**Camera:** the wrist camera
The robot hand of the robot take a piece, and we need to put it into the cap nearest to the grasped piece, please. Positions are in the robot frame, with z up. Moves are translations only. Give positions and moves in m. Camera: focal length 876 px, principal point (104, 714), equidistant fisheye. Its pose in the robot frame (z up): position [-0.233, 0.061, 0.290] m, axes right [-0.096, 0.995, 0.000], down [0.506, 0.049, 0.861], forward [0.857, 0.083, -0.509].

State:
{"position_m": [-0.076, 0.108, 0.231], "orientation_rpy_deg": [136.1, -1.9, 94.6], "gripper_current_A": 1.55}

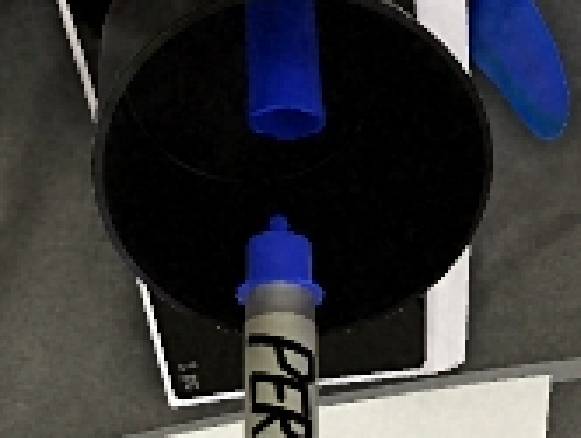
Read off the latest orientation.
[136.1, -1.9, 94.6]
